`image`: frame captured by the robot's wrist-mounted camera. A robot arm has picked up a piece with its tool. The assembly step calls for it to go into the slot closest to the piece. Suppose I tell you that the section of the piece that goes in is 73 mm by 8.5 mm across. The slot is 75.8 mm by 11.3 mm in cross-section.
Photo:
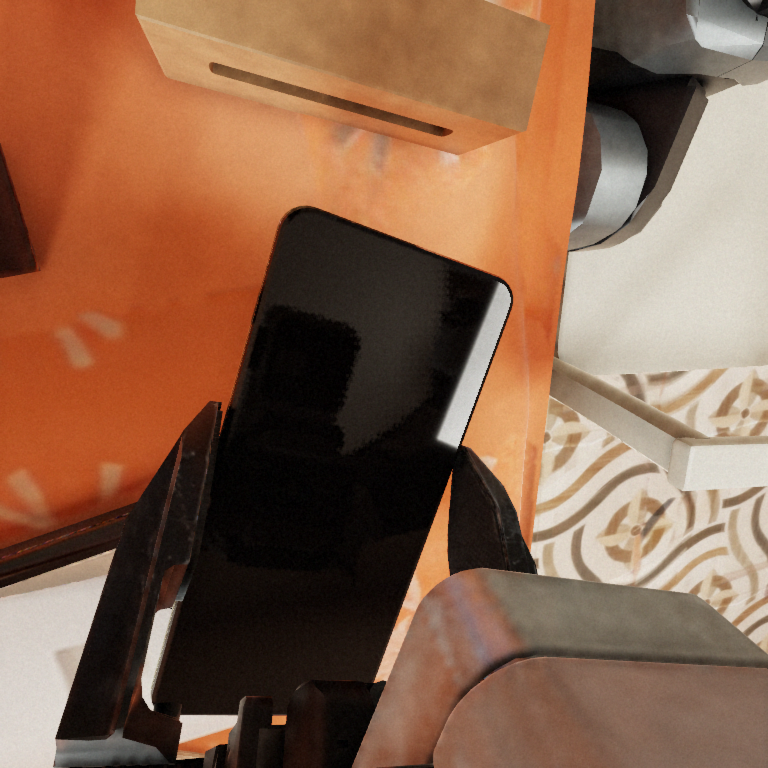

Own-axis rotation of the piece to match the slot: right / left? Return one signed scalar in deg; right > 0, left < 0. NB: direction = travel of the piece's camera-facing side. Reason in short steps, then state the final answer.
Across its leading end, its midline runs from (298, 201) to (507, 279)
Matched to the slot, that would run from (298, 201) to (508, 279)
So it's rolled about 1° right
So: -1

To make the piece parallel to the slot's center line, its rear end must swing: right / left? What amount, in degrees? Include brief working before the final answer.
Leading end at (411, 243)
50 mm back along its center line: (358, 406)
If it were straight, that would be at (380, 409)
The difference has a component of 22.7 px left
At about 3.28 px/mm, that's 22.7 / 3.28 = 6.9 mm
Its rear end leans asin(6.9 / 50) = 8° that way, so its leading end points right
So: 8° right

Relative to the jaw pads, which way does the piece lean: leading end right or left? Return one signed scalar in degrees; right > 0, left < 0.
0

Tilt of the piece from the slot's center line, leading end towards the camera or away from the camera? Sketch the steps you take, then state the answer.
Leading end at (411, 243)
50 mm back along its center line: (358, 406)
If it were straight, that would be at (380, 409)
The difference has a component of 2.1 px towards the camera
At about 0.98 px/mm, that's 2.1 / 0.98 = 2.1 mm
Its rear end leans asin(2.1 / 50) = 2° that way, so its leading end points away from the camera
So: away

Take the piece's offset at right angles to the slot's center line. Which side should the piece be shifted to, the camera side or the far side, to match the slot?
The far side, 25.2 mm.

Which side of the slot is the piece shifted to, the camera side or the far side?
The camera side, 25.2 mm.
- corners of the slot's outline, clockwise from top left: (207, 60), (456, 131), (443, 137), (210, 72)
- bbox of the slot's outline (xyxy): [207, 60, 456, 137]
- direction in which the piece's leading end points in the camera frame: [0.31, -0.93, -0.18]
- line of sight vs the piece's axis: 84°
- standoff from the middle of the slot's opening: 38.0 mm
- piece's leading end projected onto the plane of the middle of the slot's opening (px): (438, 97)
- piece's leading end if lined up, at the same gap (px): (320, 229)
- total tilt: 8°
